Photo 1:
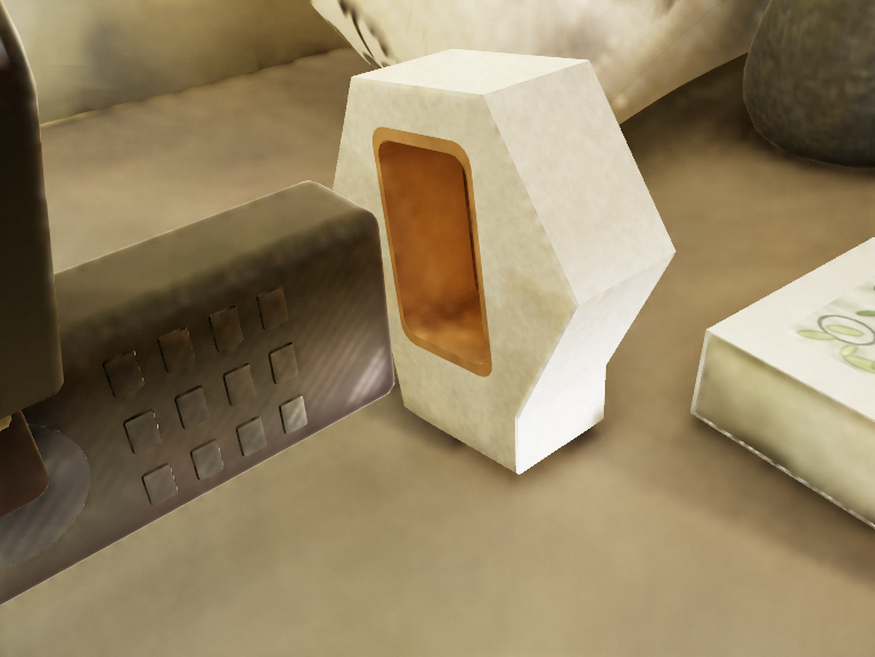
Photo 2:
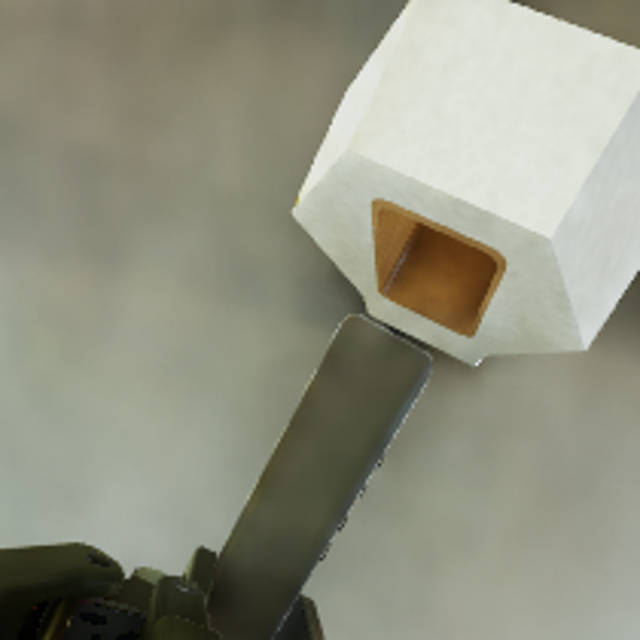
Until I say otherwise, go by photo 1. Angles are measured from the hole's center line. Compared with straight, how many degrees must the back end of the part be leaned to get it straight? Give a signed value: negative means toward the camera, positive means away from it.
-1.6°
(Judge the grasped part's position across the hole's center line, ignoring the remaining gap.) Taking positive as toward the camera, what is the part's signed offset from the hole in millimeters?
-1.2 mm
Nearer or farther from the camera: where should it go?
nearer
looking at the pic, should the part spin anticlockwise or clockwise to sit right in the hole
anticlockwise
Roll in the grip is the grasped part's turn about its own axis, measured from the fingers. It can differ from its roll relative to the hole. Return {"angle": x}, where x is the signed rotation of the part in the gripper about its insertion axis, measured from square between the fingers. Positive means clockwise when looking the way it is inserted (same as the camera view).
{"angle": -12.1}
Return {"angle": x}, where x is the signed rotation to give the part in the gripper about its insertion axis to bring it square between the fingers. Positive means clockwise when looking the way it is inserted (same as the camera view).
{"angle": 12.1}
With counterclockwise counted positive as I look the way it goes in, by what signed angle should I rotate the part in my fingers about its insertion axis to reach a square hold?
-12.1°
